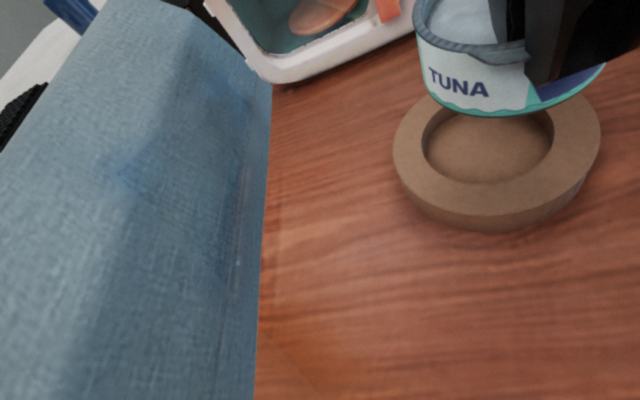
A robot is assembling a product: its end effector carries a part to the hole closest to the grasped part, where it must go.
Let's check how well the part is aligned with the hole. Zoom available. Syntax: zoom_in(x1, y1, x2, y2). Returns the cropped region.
zoom_in(300, 0, 640, 340)
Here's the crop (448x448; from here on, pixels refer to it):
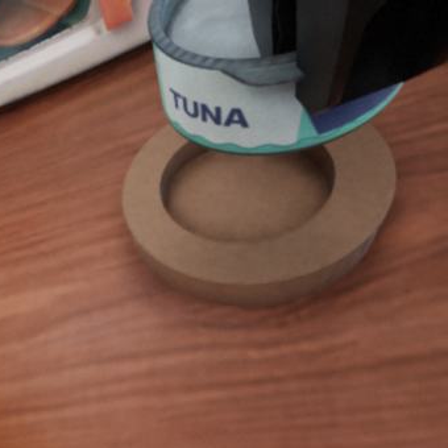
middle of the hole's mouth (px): (239,177)
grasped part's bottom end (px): (270,79)
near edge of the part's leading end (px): (269,157)
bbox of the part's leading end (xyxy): [164, 11, 406, 157]
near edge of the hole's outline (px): (236,243)
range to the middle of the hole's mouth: 20.6 cm
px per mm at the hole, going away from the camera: 1.8
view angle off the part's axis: 50.1°
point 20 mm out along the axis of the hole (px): (239,146)
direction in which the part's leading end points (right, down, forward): [0.41, 0.47, 0.78]
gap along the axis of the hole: 56.5 mm
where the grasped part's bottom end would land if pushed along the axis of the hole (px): (262,188)
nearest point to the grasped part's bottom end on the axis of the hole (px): (240,70)
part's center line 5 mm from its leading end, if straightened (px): (271,66)

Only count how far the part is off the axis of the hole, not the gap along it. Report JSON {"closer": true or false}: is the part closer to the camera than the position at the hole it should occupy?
{"closer": true}
